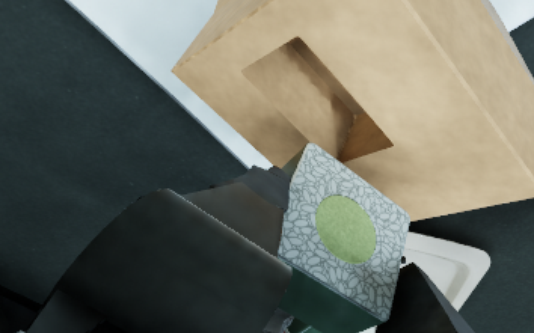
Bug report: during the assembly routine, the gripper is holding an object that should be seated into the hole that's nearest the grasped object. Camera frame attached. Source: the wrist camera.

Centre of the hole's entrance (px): (318,108)
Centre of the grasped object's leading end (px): (341,194)
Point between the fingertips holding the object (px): (330,234)
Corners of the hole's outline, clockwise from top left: (239,71), (298,35), (395,145), (333,165)
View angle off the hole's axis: 49 degrees
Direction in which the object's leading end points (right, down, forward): [0.27, -0.72, 0.64]
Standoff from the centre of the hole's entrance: 13.4 mm
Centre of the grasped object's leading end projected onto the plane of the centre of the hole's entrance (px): (355,159)
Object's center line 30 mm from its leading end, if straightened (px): (304,283)
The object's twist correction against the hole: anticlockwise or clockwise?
The twist correction is clockwise.
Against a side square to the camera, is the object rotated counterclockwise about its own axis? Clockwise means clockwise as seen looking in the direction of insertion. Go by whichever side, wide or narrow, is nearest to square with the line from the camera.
No
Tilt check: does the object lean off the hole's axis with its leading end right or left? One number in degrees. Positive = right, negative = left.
-1
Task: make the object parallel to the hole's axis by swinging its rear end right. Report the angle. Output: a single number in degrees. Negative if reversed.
-1
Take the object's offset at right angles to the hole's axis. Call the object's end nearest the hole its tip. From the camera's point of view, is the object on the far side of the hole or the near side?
The far side
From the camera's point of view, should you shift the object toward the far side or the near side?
The near side
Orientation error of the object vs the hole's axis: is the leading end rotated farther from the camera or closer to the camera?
Farther
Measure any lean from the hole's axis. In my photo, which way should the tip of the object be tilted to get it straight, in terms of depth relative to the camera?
Toward the camera
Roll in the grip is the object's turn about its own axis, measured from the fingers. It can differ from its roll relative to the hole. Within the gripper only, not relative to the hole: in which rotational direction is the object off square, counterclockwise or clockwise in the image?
Counterclockwise
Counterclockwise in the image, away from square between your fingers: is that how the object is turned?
Yes
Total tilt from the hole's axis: 8 degrees
